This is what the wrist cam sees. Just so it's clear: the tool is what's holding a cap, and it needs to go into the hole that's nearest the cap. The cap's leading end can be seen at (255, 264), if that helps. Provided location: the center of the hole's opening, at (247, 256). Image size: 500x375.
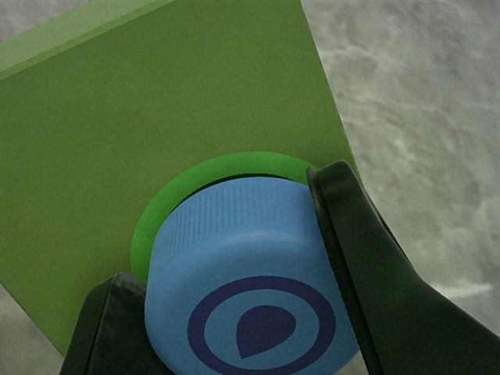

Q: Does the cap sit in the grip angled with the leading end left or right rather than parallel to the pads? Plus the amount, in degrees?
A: Left, 0.9°
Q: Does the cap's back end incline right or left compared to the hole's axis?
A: Left
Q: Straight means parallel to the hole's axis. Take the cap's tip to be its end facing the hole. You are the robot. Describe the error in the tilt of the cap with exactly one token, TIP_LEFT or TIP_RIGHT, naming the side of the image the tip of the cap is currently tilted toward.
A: TIP_RIGHT
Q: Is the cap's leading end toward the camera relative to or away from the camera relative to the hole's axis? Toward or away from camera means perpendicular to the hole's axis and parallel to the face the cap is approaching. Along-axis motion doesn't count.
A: Toward
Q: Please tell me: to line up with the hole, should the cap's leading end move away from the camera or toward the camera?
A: Away
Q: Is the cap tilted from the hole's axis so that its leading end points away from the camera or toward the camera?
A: Toward
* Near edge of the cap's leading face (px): (232, 179)
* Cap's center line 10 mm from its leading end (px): (260, 310)
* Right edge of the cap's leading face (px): (358, 244)
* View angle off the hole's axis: 36.6°
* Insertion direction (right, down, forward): [-0.16, -0.47, 0.87]
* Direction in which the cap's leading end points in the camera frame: [-0.05, -0.54, 0.84]
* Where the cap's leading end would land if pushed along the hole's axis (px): (245, 226)
